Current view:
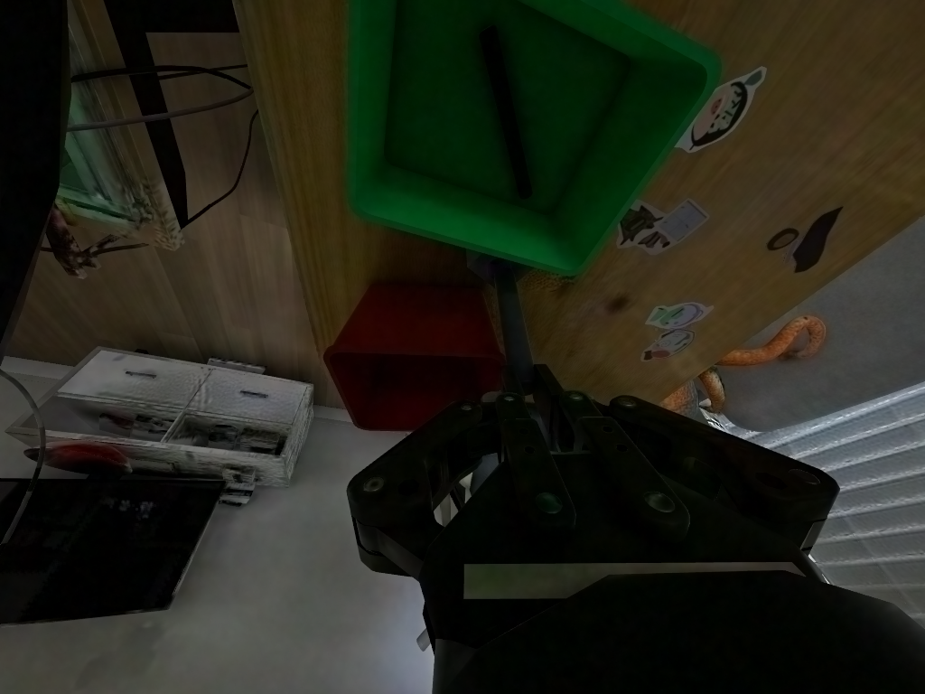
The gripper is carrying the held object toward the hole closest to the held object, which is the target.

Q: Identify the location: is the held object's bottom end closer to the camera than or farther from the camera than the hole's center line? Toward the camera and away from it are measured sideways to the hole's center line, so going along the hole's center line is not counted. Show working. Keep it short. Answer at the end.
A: Leading end at (503, 274), hole at (499, 269)
Gap along the axis ≈ 2.6 mm
Pushed straight in, it lands at (503, 272)
Its miss has a component of 4.4 px farther from the camera
Scale that way ≈ 1.06 px/mm
Offset = 4.4 / 1.06 = 4.2 mm
Answer: farther

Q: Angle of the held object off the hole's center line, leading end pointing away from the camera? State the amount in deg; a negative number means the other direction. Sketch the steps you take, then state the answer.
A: Leading end at (503, 274)
50 mm back along its center line: (512, 319)
If it were straight, that would be at (512, 318)
The difference has a component of 1.5 px farther from the camera
At about 1.06 px/mm, that's 1.5 / 1.06 = 1.4 mm
Its back end leans asin(1.4 / 50) = 2° that way, so its leading end points closer to the camera
Answer: -2

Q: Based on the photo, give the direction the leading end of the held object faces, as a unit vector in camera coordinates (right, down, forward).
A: [-0.02, -0.77, 0.64]

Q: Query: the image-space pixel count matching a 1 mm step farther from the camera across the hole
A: 1.1

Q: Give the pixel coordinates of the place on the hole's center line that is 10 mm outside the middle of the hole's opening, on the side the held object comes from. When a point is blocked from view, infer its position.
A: (500, 276)

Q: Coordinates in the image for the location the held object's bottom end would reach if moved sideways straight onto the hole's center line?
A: (499, 271)
